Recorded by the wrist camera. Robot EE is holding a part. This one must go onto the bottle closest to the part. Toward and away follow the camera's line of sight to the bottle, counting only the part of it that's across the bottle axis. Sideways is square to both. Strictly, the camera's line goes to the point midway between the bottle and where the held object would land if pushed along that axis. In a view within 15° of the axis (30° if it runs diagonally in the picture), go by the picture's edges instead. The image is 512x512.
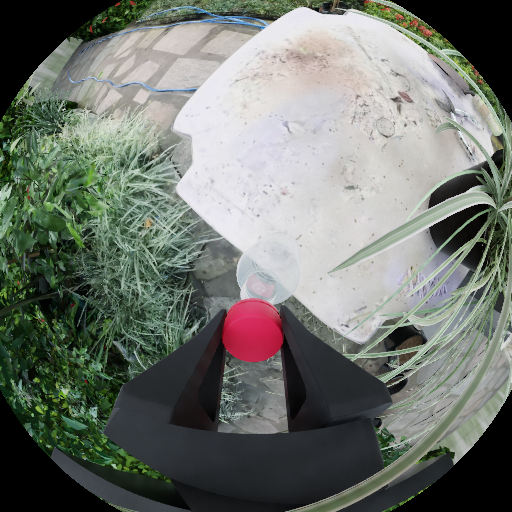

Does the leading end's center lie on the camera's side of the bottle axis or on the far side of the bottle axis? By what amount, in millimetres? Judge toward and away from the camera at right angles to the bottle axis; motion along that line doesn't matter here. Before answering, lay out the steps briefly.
Leading end at (253, 322), bottle at (257, 295)
Gap along the axis ≈ 30.4 mm
Pushed straight on, it lands at (262, 301)
Its miss has a component of 3.7 px away from the camera
Scale that way ≈ 1.27 px/mm
Offset = 3.7 / 1.27 = 2.9 mm
Answer: 2.9 mm to the far side
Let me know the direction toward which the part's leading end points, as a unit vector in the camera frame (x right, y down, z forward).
[0.00, -0.21, 0.98]
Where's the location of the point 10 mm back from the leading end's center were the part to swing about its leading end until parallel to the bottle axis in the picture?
(249, 331)
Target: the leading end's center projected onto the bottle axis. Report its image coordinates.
(247, 315)
